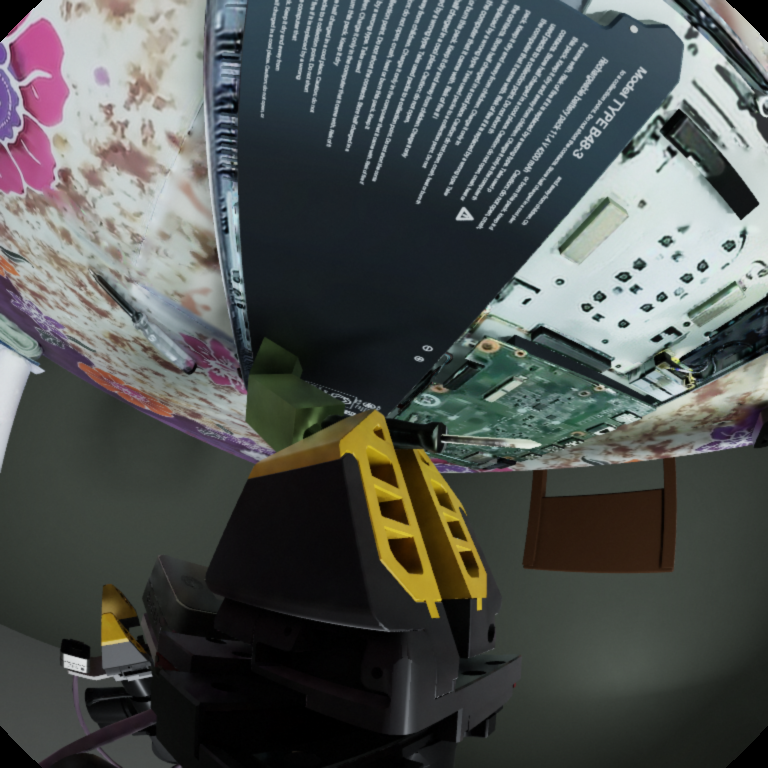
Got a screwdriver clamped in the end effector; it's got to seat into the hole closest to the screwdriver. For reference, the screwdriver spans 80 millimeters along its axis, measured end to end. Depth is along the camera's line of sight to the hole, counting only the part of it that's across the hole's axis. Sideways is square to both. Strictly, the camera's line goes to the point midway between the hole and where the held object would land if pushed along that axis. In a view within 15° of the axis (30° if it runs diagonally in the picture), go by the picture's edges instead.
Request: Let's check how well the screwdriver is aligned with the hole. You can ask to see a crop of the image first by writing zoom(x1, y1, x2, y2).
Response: zoom(270, 370, 370, 470)
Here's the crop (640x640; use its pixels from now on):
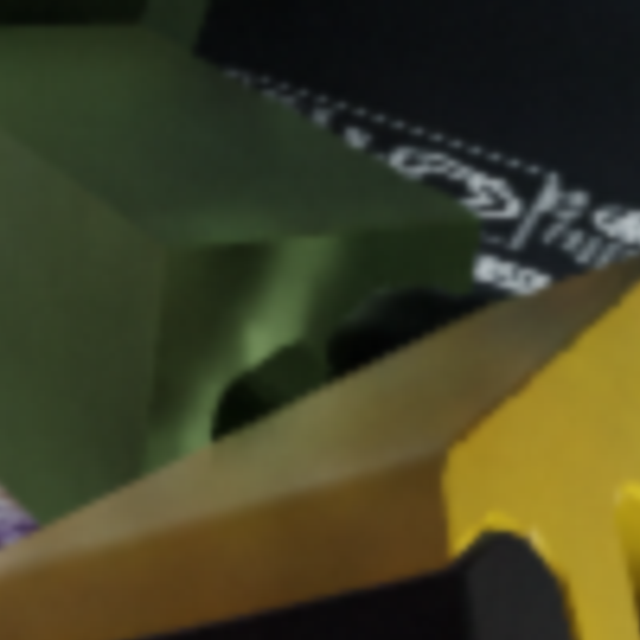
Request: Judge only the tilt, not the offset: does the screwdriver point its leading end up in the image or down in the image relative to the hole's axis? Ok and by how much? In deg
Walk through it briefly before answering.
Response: Leading end at [368, 368]
10 mm back along its center line: [480, 380]
If it were straight, that would be at [468, 435]
The difference has a component of 51.5 px up in the image
At about 17.65 px/mm, that's 51.5 / 17.65 = 2.9 mm
Its tail end leans asin(2.9 / 10) = 17° that way, so its leading end points down in the image
So: Down, 17°
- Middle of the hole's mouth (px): [285, 428]
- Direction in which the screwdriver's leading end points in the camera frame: [-0.75, 0.02, 0.67]
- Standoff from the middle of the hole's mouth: 3.8 mm
